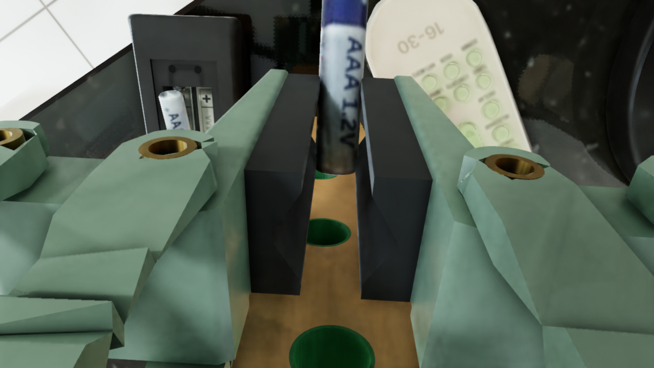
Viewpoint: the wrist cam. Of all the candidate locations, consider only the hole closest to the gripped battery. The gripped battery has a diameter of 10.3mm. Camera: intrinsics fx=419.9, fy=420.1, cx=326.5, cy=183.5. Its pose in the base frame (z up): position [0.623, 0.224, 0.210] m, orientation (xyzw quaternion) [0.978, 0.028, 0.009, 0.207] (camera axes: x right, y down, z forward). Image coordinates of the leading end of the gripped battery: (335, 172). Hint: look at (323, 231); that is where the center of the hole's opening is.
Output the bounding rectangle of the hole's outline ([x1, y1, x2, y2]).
[297, 219, 348, 245]
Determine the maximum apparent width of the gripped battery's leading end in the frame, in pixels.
42 px
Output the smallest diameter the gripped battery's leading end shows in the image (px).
8 px
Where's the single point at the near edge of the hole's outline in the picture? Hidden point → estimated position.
(322, 245)
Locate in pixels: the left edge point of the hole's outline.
(297, 230)
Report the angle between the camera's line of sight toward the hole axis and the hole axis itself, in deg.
60°
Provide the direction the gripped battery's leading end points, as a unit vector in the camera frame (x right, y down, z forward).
[-0.05, 0.97, 0.22]
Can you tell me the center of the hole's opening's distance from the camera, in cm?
10.9 cm
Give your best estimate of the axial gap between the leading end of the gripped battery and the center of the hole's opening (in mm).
16.6 mm
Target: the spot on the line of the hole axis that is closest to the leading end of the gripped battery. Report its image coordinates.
(325, 172)
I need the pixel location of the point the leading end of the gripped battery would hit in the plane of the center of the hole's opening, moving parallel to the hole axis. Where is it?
(332, 231)
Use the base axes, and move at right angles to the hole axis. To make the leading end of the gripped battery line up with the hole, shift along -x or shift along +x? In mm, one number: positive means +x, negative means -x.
-2.4
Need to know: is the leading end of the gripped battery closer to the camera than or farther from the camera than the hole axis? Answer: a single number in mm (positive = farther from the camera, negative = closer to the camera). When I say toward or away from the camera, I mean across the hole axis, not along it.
0.5
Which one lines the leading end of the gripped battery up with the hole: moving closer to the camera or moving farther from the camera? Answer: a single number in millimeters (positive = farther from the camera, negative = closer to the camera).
-0.5
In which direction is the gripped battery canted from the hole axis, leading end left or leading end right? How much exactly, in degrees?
0°
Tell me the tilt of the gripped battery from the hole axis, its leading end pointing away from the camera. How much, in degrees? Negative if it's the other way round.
-11
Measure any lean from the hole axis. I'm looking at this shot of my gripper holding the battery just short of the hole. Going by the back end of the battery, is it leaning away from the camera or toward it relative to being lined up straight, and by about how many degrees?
Away from the camera, 11°
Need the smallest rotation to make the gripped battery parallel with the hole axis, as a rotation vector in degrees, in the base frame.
[11, 0, 1]
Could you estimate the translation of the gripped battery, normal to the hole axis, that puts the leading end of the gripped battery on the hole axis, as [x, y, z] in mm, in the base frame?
[-2.4, 0.0, 0.4]
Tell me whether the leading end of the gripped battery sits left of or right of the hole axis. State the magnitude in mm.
right, 2.4 mm
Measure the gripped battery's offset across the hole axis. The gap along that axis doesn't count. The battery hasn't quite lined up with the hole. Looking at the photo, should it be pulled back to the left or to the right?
It should be pulled back to the left.
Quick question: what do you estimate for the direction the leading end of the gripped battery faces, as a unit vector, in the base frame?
[0.00, -0.98, 0.19]
